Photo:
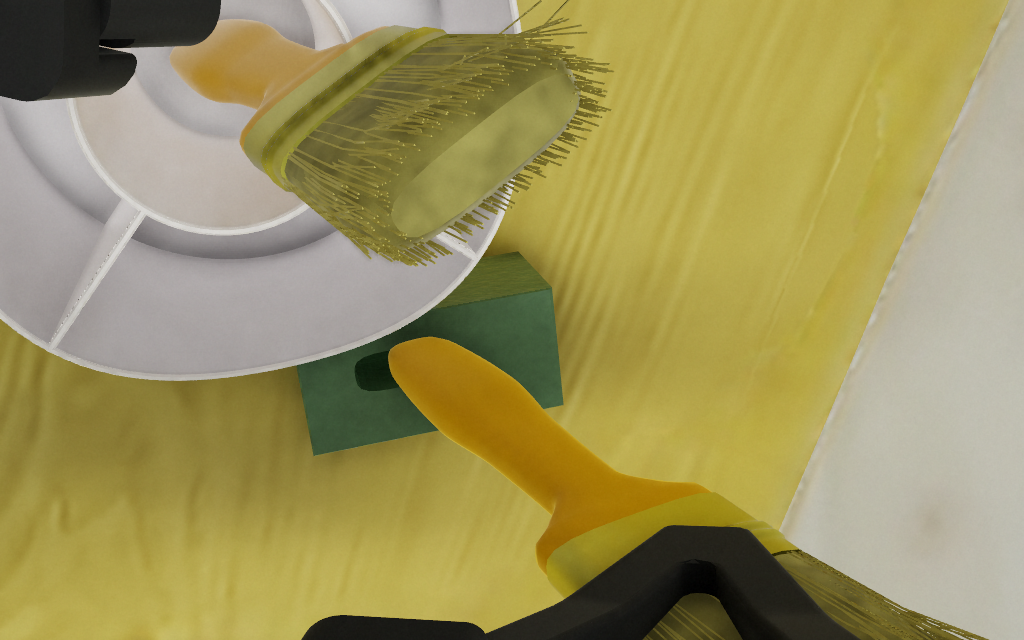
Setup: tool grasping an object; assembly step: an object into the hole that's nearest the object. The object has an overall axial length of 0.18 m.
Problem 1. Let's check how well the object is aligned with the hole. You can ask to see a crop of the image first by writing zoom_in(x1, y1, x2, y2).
zoom_in(260, 260, 560, 560)
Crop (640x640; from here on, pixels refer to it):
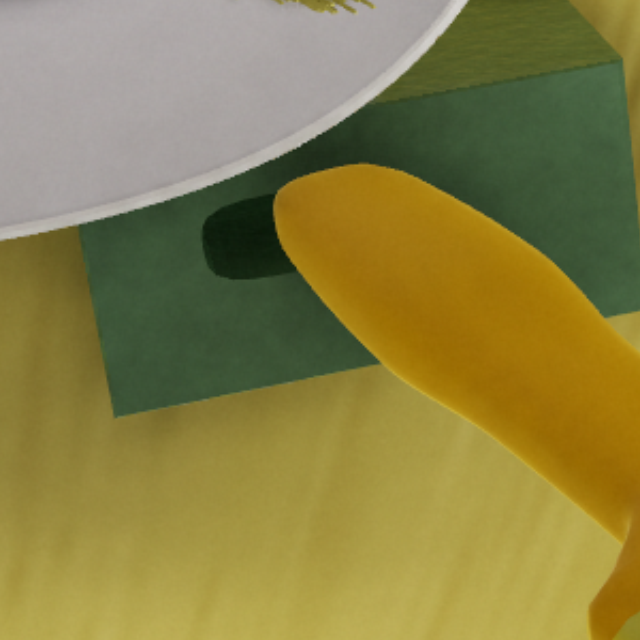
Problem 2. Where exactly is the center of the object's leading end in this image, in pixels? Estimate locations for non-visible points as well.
[319, 189]
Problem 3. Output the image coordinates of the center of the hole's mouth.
[288, 232]
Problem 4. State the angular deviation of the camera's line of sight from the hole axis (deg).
23
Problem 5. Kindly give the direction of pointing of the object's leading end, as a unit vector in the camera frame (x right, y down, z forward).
[-0.43, -0.27, 0.86]
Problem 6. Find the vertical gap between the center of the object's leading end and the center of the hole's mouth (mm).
7
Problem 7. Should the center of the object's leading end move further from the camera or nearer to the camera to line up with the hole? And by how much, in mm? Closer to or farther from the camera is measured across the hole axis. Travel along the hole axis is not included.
7 mm further
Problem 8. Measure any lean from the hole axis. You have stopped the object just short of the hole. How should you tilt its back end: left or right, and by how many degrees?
Left, 12°
